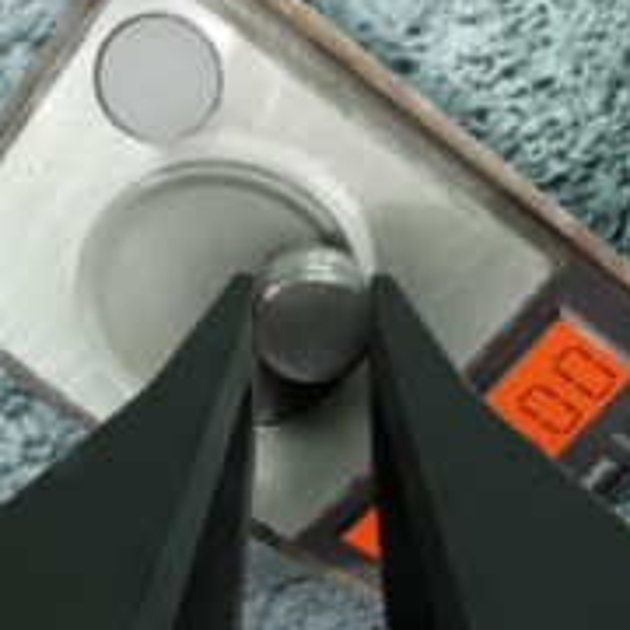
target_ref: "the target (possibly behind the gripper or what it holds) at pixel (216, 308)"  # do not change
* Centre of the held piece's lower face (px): (313, 296)
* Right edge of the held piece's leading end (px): (370, 306)
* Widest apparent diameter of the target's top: 294 px
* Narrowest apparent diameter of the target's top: 261 px
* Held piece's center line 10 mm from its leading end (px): (312, 329)
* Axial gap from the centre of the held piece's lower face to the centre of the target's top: 3.6 mm
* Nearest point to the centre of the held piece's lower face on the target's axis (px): (213, 317)
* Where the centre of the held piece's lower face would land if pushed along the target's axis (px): (314, 287)

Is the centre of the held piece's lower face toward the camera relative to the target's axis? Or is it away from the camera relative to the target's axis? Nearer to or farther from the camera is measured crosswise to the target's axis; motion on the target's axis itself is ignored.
Toward

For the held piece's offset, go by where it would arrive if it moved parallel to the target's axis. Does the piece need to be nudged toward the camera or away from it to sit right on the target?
Away from it

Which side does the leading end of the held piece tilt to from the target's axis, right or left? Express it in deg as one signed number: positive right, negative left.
0

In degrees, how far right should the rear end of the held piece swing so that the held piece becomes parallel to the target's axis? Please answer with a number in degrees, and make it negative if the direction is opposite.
0
